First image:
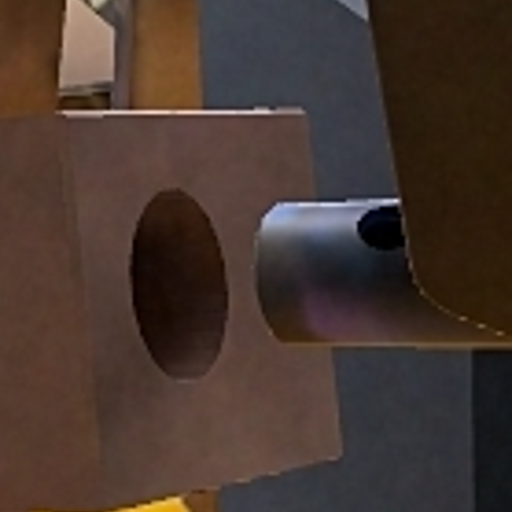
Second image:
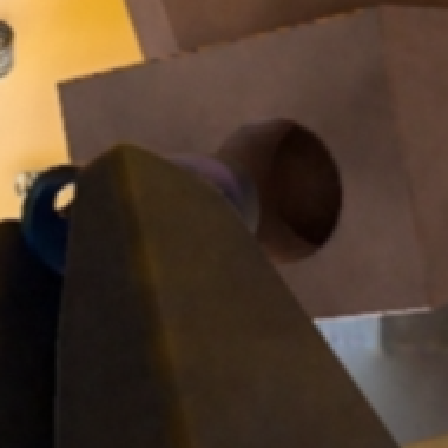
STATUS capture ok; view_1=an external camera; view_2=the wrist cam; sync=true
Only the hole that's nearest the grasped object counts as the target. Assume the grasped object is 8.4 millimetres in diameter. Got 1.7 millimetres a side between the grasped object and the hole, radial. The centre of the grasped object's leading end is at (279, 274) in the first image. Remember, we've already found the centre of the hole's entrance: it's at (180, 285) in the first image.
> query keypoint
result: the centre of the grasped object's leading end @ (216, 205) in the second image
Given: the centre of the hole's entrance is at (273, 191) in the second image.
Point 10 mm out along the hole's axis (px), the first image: (346, 279)
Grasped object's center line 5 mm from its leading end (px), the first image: (367, 273)
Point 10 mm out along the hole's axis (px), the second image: (211, 203)
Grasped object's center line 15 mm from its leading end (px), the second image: (94, 222)
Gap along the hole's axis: 0.49 cm
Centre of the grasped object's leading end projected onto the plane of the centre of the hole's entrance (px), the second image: (246, 200)
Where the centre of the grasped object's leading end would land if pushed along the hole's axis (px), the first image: (200, 277)
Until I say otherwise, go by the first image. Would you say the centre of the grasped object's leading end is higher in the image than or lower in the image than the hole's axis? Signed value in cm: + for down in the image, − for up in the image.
-0.04
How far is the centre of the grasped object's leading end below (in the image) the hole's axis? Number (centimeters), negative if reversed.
-0.04
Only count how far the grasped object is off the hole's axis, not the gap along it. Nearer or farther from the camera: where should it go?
nearer
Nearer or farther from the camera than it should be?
farther
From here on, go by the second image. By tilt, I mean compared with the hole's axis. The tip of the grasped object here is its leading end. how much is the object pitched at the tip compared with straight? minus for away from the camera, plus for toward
+4.7°
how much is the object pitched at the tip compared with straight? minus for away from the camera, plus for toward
+4.7°
